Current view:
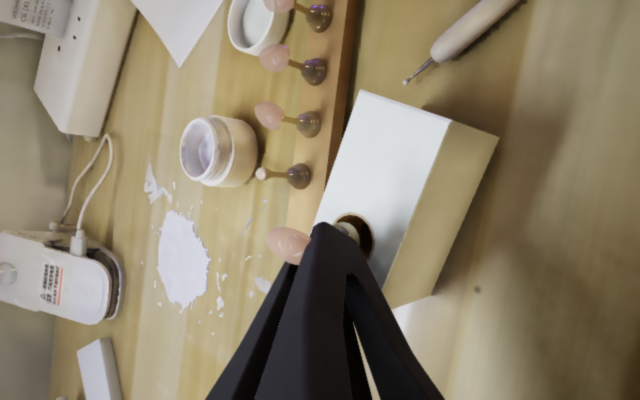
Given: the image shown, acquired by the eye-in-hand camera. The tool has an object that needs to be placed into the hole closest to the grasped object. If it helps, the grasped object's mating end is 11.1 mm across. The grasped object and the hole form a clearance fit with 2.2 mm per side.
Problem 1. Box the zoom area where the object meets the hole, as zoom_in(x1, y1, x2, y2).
zoom_in(260, 160, 420, 320)
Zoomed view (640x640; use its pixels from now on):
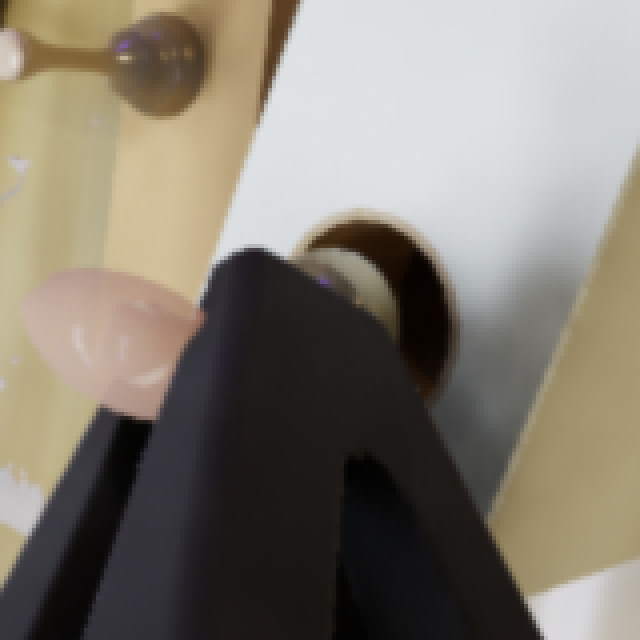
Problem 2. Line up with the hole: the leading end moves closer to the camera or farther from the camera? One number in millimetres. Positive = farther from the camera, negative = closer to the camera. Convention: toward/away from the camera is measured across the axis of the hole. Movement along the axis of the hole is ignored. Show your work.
Leading end at (336, 324), hole at (363, 322)
Gap along the axis ≈ 3.9 mm
Pushed straight in, it lands at (367, 321)
Its miss has a component of 4.0 px closer to the camera
Scale that way ≈ 10.7 px/mm
Offset = 4.0 / 10.7 = 0.4 mm
Final answer: 0.4
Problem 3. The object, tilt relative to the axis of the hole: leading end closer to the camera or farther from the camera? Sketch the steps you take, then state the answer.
If it were straight, the object would be seen about 37° from end-on
It's seen about 34° from end-on
Its back end leans 37 - 34 = 3° closer to the camera, so its leading end points farther from the camera
Final answer: farther
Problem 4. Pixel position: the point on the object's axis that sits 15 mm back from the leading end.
(213, 336)
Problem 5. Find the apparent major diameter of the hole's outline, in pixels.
206
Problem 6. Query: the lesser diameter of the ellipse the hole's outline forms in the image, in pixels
165
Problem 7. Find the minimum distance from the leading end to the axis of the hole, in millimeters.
0.4
